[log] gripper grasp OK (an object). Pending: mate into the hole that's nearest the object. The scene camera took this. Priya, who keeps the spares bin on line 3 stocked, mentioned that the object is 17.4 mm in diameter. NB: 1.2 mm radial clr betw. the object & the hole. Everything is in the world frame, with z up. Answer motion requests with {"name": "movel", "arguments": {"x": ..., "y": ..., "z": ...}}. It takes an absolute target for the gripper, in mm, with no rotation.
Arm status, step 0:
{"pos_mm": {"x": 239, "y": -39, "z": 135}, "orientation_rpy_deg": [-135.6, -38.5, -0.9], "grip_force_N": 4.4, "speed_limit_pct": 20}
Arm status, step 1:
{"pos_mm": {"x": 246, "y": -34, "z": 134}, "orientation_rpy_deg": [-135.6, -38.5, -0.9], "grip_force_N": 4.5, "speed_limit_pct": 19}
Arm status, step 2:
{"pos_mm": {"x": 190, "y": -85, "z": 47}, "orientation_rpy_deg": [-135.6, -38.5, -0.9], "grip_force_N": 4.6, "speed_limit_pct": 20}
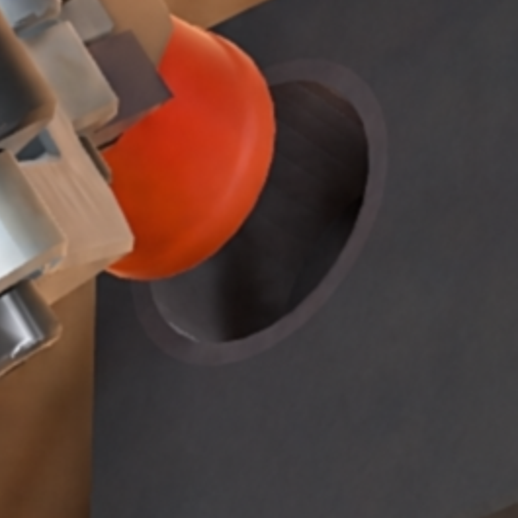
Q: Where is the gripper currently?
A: {"x": 190, "y": -85, "z": 47}

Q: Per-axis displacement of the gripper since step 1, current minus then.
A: {"x": -56, "y": -51, "z": -87}
